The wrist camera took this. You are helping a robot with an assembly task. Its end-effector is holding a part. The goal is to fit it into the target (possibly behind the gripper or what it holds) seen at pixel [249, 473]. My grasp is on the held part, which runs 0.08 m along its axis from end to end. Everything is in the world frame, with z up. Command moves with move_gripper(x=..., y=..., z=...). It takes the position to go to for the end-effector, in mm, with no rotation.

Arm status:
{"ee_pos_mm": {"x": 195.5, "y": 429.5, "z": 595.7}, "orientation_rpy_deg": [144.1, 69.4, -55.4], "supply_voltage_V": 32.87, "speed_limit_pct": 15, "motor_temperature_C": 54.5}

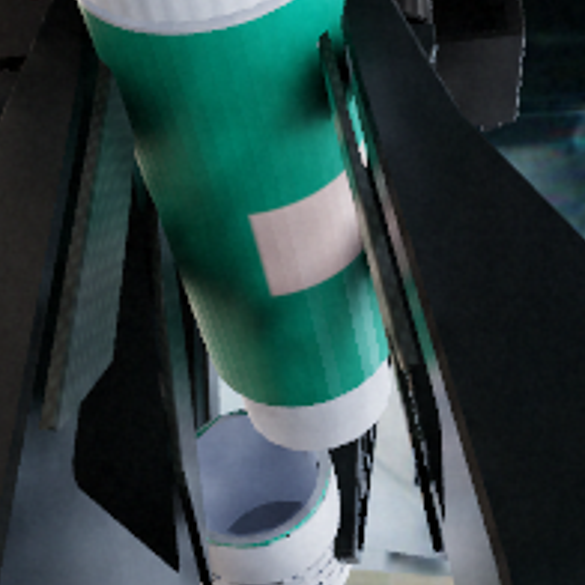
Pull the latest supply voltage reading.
32.87 V
